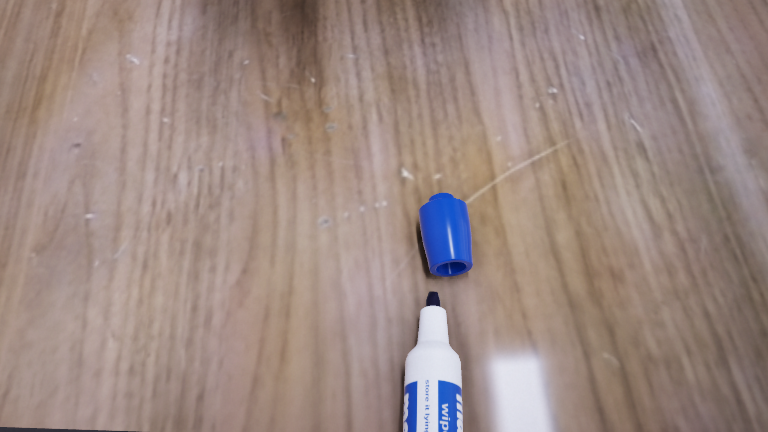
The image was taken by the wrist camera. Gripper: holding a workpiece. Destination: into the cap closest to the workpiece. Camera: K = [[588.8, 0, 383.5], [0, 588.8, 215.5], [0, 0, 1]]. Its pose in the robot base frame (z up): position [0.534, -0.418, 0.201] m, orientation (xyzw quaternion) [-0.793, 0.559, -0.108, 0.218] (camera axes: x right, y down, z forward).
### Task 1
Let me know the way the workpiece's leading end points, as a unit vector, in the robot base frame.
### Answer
[0.94, 0.31, -0.14]
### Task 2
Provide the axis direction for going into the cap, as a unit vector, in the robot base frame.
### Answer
[0.90, 0.43, 0.00]
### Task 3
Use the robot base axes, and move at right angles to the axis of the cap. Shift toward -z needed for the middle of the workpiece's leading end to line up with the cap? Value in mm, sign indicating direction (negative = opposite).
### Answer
-5
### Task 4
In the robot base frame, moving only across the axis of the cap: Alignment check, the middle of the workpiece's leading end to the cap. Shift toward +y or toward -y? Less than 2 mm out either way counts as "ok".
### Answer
-y
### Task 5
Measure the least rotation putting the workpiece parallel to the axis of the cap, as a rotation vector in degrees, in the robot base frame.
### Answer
[4, -7, 7]
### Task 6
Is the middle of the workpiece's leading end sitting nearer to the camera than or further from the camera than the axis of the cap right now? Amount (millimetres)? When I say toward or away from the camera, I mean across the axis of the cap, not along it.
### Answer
4 mm further
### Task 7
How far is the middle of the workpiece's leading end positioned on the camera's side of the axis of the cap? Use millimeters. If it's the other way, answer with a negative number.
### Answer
-4
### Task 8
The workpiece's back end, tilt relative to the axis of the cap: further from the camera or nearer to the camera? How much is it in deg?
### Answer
9° nearer
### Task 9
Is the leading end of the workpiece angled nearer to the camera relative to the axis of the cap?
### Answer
no
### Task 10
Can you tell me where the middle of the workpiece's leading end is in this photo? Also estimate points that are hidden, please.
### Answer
(431, 289)
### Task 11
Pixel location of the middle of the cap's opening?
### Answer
(451, 268)
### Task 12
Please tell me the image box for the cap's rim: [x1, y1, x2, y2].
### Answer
[436, 262, 466, 274]
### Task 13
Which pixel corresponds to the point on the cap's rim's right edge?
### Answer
(466, 266)
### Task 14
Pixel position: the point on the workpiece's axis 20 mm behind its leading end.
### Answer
(431, 342)
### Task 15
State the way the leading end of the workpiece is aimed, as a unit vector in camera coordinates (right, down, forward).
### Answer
[0.05, -0.81, 0.59]
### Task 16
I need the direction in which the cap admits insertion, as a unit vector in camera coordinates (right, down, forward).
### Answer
[-0.08, -0.88, 0.47]
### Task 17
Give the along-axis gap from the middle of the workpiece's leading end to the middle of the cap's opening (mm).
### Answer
5
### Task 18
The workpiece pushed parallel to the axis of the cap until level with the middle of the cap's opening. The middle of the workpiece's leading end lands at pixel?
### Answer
(429, 276)
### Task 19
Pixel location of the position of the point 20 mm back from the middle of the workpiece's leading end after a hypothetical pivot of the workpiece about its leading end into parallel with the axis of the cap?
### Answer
(438, 345)
